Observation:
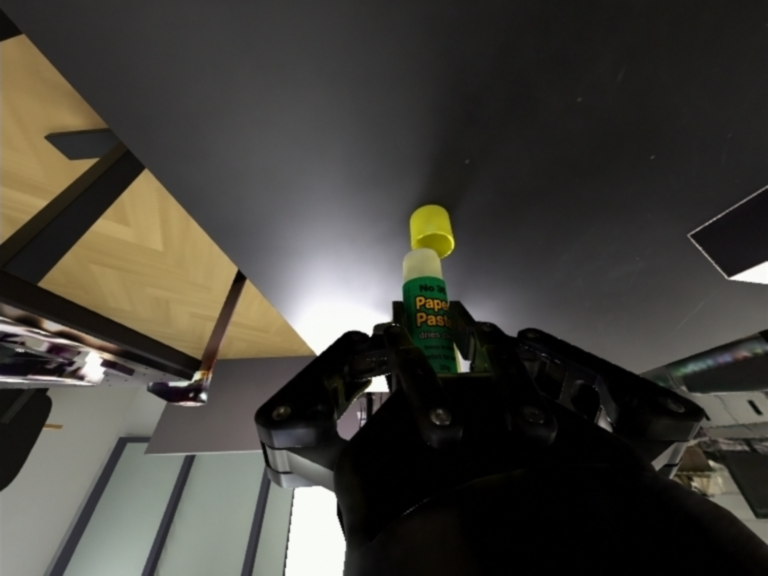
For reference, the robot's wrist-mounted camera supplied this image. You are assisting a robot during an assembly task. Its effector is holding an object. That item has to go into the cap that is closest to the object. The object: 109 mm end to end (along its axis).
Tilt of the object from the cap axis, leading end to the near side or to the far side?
near side
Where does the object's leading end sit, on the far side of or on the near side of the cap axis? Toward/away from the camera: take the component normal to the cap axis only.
far side
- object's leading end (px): (420, 257)
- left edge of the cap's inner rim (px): (413, 250)
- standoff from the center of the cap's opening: 3 mm
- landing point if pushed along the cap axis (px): (420, 254)
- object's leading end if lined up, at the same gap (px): (433, 250)
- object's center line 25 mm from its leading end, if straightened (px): (423, 285)
